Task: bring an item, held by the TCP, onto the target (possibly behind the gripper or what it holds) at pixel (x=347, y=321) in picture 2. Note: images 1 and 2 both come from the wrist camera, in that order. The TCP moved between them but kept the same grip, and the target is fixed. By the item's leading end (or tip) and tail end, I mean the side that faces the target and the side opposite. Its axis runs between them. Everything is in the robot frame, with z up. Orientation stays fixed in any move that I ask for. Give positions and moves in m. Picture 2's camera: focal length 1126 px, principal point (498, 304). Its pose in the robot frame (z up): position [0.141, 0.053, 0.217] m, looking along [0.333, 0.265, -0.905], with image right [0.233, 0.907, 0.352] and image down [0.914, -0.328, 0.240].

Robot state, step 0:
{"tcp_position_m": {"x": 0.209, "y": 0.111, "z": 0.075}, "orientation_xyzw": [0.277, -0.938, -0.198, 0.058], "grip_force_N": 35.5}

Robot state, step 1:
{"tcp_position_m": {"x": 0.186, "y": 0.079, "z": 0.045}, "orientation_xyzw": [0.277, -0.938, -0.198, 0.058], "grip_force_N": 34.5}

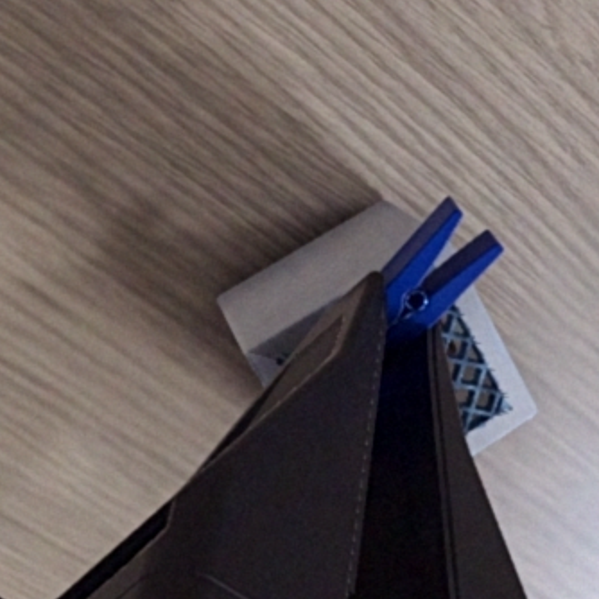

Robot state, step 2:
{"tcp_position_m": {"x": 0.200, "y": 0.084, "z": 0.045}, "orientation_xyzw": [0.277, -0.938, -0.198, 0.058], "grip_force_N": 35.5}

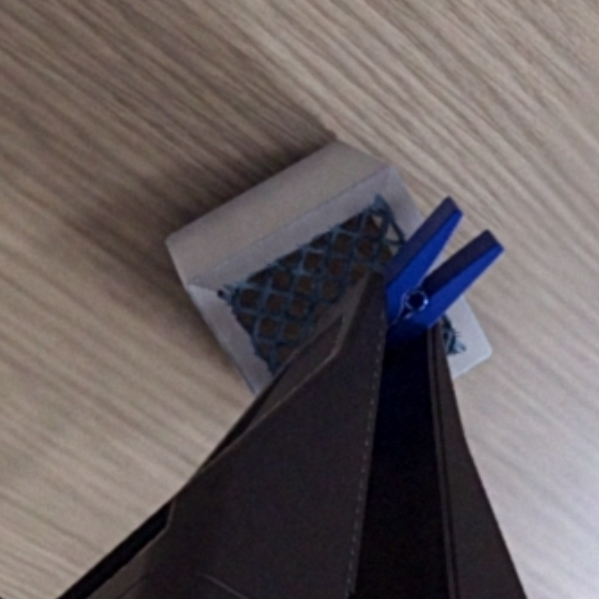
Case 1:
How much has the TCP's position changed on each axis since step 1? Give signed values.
{"x": 0.014, "y": 0.005, "z": 0.000}
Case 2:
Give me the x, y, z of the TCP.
{"x": 0.200, "y": 0.084, "z": 0.045}
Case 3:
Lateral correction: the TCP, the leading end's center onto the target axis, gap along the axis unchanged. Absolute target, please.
{"x": 0.201, "y": 0.079, "z": 0.045}
